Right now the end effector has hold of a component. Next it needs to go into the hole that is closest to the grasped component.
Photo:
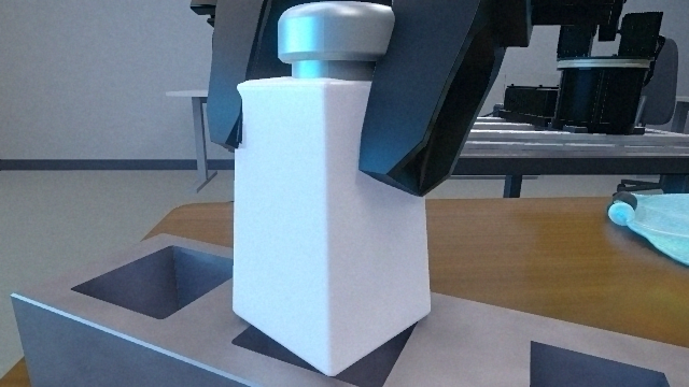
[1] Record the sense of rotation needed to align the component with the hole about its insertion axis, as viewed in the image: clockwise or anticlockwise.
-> anticlockwise
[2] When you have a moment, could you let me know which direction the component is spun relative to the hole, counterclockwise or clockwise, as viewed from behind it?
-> Clockwise
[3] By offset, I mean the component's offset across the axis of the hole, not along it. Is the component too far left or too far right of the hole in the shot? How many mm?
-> Left, 1 mm
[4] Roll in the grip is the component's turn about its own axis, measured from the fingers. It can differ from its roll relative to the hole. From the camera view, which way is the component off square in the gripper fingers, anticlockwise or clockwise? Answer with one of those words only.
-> clockwise
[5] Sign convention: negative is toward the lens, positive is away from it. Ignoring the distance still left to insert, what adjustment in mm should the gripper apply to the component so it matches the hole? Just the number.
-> -2
